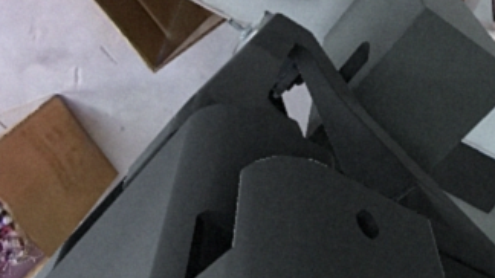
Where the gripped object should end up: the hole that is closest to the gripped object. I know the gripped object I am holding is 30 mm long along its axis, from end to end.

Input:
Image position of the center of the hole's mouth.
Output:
(348, 70)
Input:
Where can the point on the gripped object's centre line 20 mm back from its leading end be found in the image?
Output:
(255, 39)
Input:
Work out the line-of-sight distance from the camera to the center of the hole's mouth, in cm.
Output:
15.1 cm
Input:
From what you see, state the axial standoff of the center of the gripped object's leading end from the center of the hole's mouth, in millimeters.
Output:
10.2 mm
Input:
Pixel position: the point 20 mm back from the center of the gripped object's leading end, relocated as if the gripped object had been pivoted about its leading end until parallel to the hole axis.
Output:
(255, 38)
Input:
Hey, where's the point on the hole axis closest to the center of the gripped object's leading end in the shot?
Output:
(322, 51)
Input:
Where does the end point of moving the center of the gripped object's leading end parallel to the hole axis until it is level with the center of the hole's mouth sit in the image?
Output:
(331, 94)
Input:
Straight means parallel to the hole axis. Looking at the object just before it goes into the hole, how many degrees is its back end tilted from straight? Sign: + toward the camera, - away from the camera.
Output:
+7°
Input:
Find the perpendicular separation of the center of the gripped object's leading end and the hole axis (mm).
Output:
9.3 mm
